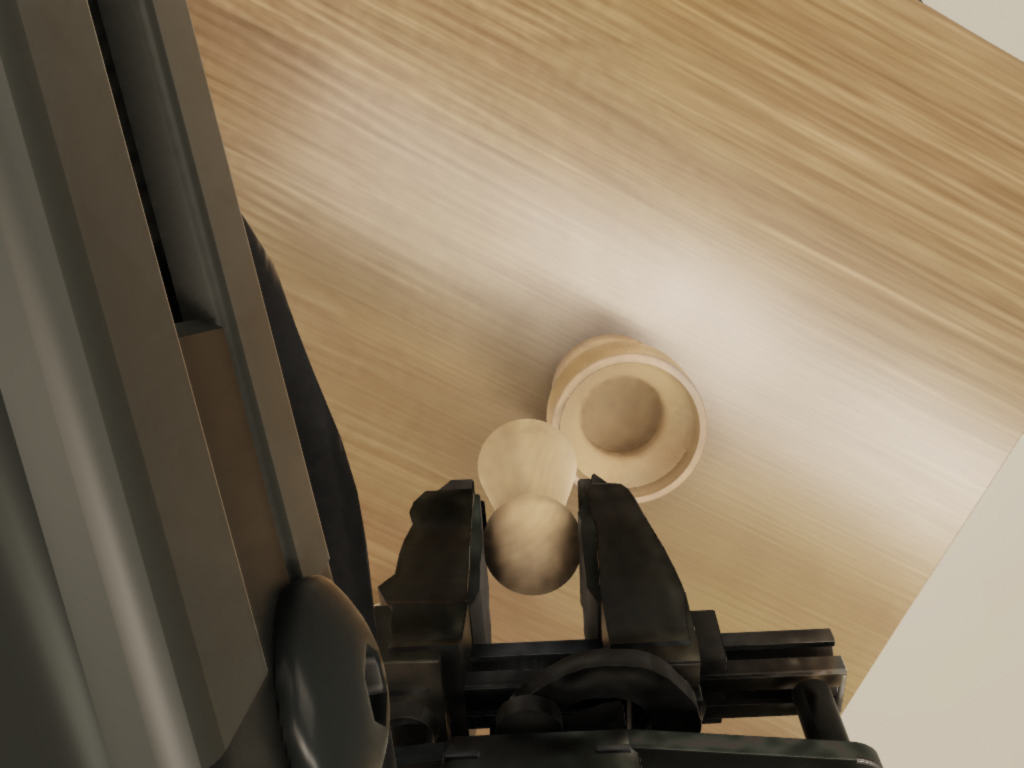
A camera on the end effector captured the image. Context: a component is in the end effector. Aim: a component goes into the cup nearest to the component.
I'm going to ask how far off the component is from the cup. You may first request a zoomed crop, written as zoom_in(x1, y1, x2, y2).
zoom_in(170, 180, 750, 760)
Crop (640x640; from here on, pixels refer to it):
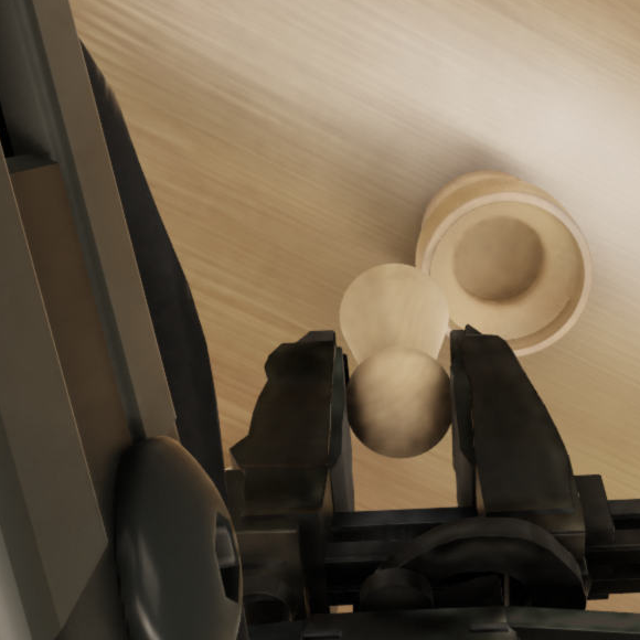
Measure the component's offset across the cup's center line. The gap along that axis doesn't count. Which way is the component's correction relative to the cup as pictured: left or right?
Right
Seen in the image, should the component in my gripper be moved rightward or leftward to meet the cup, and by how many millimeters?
Rightward, 29.6 mm
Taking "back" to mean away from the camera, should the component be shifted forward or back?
back
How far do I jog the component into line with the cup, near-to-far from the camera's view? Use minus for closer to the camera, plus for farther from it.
+12.0 mm
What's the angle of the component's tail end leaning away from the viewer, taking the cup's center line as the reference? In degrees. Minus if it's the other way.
1.2
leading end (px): [394, 315]
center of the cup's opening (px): [506, 276]
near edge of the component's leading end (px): [380, 264]
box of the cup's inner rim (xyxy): [429, 201, 584, 349]
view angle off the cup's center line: 16.7 degrees
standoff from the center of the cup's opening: 48.2 mm
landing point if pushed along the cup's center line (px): [391, 263]
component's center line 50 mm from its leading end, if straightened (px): [398, 397]
